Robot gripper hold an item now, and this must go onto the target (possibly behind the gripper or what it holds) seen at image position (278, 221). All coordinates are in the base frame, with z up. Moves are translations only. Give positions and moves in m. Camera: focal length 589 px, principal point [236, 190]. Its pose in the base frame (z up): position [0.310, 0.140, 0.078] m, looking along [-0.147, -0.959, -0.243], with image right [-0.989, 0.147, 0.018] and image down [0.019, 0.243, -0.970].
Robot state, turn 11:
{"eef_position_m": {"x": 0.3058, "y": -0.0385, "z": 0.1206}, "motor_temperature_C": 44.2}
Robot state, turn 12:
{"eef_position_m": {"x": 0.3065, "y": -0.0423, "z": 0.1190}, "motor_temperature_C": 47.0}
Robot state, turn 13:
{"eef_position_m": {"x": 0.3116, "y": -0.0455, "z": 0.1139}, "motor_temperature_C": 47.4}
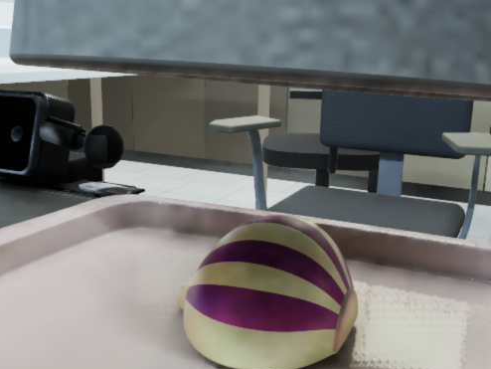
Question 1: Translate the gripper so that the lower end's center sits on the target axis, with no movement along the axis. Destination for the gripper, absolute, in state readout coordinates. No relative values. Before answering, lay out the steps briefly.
Now at {"x": 0.3116, "y": -0.0455, "z": 0.1139}
Move by {"x": -0.0015, "y": 0.0010, "z": 0.0000}
x: 0.3116 - 0.0015 = 0.3101
y: -0.0455 + 0.0010 = -0.0445
z: 0.1139 + 0.0000 = 0.1139
So: {"x": 0.3101, "y": -0.0445, "z": 0.1139}

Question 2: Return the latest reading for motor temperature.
47.4 C

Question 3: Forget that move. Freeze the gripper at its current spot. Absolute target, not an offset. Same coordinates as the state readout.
{"x": 0.3116, "y": -0.0455, "z": 0.1139}
